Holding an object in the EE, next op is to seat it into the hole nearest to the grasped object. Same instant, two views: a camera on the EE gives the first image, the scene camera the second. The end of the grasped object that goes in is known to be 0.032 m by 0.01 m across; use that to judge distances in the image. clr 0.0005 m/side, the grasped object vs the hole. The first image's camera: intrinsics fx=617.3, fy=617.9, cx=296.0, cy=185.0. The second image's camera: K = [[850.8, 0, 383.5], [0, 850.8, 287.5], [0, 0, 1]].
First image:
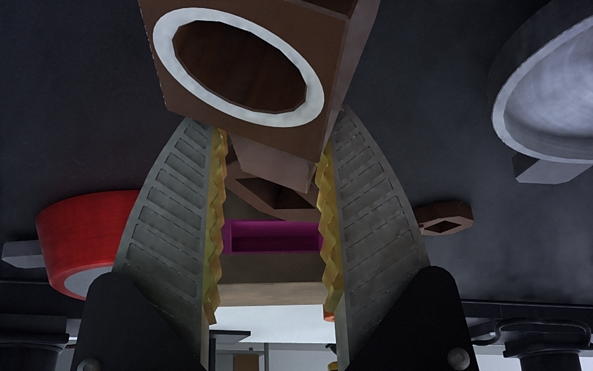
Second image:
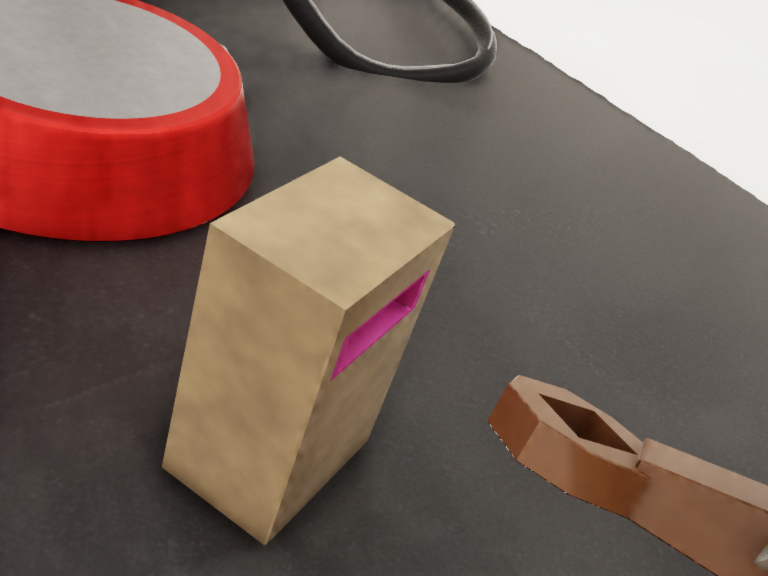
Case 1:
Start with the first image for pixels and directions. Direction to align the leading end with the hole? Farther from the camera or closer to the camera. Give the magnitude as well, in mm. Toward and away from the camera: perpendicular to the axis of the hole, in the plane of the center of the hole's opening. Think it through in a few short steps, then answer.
The first image: leading end at (279,202), hole at (277,235)
The second image: leading end at (502,397), hole at (383,321)
Let g be the gap along the axis, d the offset away from the first image's camera, and s the offset to the right in the first image
s ≈ -0.5 mm
In the first image it looks 10.3 mm out along the axis: 0.32 g + 0.95 d = 10.3
In the second image it looks 31.0 mm out along the axis: 0.97 g + 0.13 d - 0.22 s = 31.0
Solving: g = 31.8 mm, d = 0.1 mm
=> closer, 0.1 mm
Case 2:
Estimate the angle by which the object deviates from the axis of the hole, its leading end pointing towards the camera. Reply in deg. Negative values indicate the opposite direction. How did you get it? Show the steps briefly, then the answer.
If it were straight, the object would be seen about 22° from end-on
It's seen about 22° from end-on
Its tail end leans 22 - 22 = 0°
=> 0
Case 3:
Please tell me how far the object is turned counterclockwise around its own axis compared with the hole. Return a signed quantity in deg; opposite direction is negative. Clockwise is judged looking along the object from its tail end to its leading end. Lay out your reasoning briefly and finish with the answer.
Across its leading end, its midline runs from (259,194) to (299,209)
Matched to the hole, that would run from (257,202) to (301,201)
So it's rolled about 22° clockwise
=> -22
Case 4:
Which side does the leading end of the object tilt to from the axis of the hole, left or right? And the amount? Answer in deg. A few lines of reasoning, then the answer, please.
Leading end at (279,202)
50 mm back along its center line: (286,122)
If it were straight, that would be at (288,122)
The difference has a component of 1.5 px left
At about 4.34 px/mm, that's 1.5 / 4.34 = 0.3 mm
Its tail end leans asin(0.3 / 50) = 0° that way
=> 0°
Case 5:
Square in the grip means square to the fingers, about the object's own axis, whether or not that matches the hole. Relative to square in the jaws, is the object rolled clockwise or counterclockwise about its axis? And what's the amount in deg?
clockwise, 22°
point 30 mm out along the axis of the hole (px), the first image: (280,204)
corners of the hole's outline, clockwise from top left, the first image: (230,221), (322,220), (324,250), (230,251)
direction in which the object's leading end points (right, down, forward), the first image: [-0.06, 0.39, 0.92]
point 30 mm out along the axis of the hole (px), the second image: (494,393)
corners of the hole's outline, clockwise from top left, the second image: (350,336), (424,275), (410,309), (337,373)
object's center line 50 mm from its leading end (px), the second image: (714,530)
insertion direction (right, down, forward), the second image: [-0.82, -0.51, 0.28]
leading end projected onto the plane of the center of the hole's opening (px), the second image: (384,321)
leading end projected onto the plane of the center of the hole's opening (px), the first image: (275,235)
